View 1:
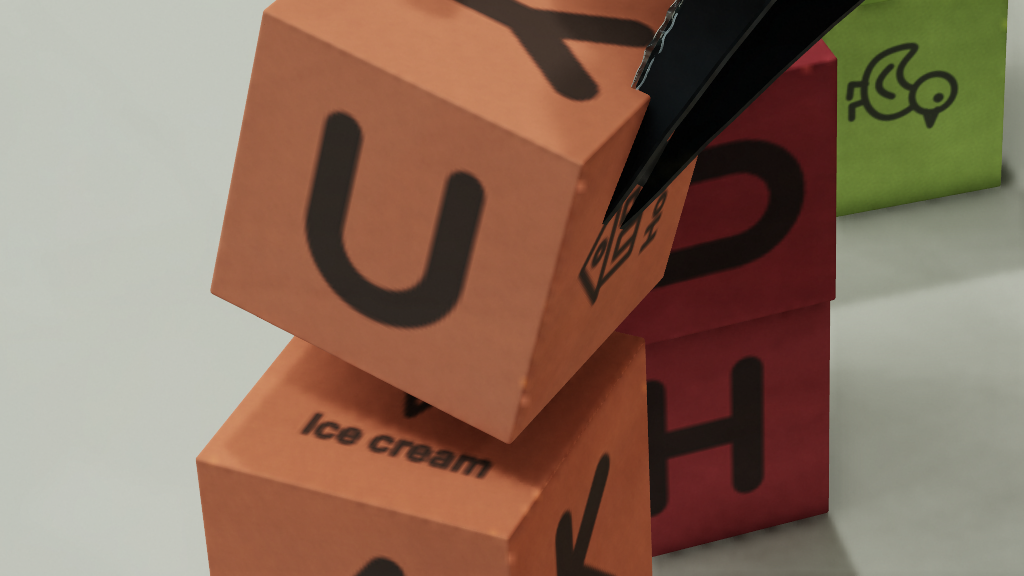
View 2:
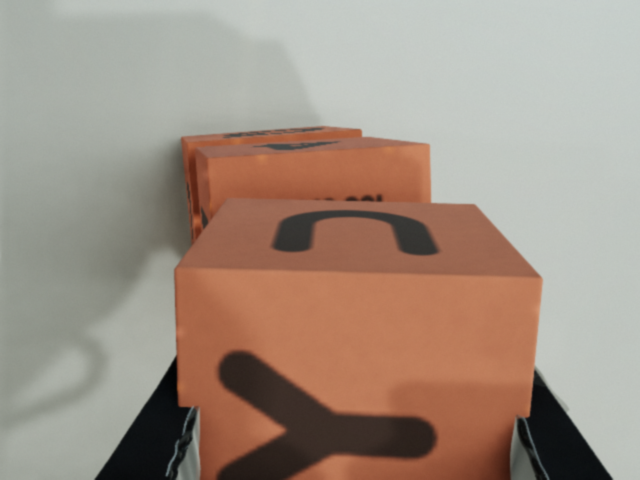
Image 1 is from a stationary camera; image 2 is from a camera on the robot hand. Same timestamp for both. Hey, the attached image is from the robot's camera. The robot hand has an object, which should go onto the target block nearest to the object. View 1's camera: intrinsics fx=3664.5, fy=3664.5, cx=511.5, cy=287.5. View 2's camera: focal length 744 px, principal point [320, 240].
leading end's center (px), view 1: [441, 285]
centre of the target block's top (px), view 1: [423, 396]
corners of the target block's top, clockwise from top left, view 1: [346, 266], [648, 336], [509, 540], [191, 458]
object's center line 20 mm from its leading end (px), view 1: [467, 176]
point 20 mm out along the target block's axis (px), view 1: [415, 285]
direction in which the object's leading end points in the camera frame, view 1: [-0.20, 0.77, 0.61]
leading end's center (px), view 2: [347, 318]
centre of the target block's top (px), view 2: [327, 262]
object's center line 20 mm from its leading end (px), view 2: [348, 357]
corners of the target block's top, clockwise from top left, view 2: [205, 156], [431, 142], [436, 357], [222, 383]
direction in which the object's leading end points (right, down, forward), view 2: [0.02, -0.25, 0.97]
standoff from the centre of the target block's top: 13.5 mm
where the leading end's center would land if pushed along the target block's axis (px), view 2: [332, 302]
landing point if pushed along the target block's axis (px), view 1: [446, 359]
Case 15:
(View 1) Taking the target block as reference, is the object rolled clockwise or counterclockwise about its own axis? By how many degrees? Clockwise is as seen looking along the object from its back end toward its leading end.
clockwise, 4 deg
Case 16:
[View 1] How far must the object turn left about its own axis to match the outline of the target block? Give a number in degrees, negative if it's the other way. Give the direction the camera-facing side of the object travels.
-4
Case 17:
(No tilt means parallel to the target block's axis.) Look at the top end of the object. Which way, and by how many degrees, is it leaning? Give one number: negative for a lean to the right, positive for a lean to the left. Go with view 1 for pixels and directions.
-14°
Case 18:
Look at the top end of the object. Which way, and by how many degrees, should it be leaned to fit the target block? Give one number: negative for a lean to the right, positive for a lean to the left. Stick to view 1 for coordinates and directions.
+14°
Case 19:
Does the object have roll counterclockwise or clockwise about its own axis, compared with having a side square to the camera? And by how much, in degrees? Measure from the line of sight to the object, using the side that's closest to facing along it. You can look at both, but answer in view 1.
clockwise, 21 deg
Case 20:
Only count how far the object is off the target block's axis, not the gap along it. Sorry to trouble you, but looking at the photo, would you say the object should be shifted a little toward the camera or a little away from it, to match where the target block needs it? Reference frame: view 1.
toward
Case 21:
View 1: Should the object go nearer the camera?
Yes
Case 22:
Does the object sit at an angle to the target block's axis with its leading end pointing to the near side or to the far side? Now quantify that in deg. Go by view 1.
far side, 3 deg
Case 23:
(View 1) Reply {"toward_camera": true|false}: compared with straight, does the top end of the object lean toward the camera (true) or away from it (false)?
{"toward_camera": true}
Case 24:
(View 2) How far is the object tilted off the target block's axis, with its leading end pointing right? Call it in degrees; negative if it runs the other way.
+13
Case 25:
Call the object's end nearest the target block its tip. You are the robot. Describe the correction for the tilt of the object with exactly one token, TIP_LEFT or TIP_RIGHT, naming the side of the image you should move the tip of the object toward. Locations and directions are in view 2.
TIP_LEFT
